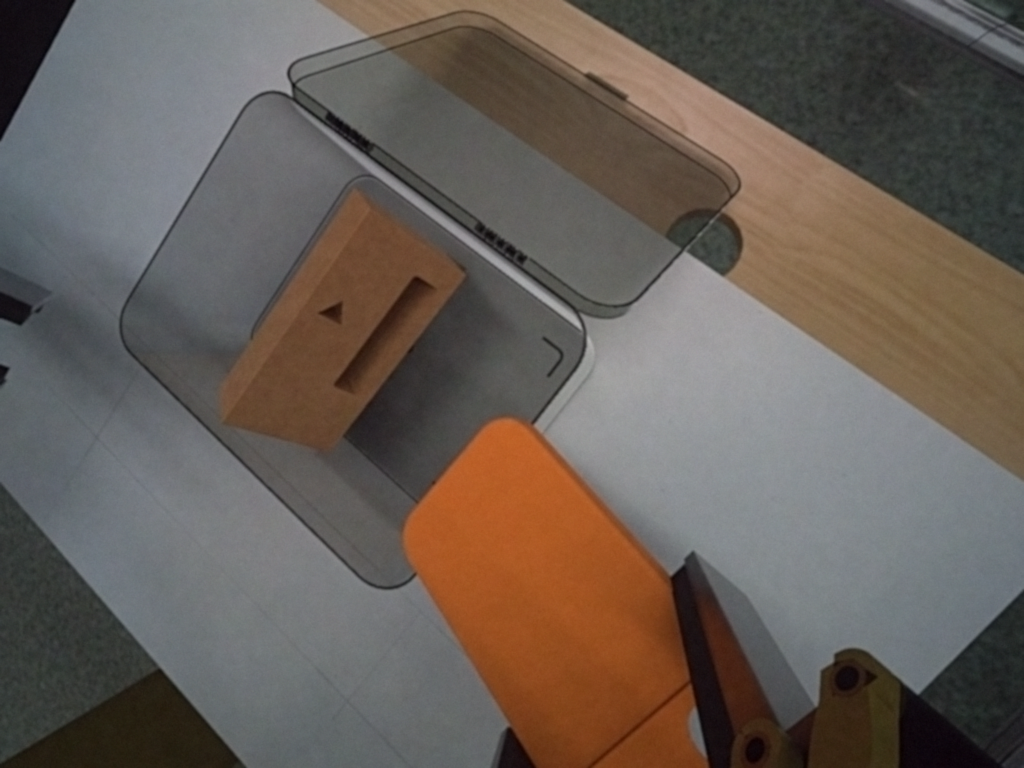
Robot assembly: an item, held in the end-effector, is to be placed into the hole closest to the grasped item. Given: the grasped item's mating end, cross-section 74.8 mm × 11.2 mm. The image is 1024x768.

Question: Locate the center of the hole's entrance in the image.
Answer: [384, 338]
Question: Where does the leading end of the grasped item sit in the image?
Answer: [452, 470]
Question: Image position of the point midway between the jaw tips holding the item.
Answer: [614, 651]
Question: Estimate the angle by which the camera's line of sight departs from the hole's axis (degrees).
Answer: 33.8°
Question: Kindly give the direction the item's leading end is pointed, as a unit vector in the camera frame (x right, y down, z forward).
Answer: [-0.60, -0.65, 0.46]
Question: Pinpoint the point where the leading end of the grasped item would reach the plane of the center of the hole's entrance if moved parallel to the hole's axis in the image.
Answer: [385, 337]
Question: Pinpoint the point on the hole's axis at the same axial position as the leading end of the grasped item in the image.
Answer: [451, 471]
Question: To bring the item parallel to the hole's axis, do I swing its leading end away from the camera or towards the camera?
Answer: Away
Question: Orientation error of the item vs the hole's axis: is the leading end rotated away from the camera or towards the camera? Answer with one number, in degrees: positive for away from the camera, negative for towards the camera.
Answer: -14.3
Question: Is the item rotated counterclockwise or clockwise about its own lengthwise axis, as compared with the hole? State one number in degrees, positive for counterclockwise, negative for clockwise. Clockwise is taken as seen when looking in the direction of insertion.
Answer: 0.5
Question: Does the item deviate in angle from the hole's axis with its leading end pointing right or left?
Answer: Left
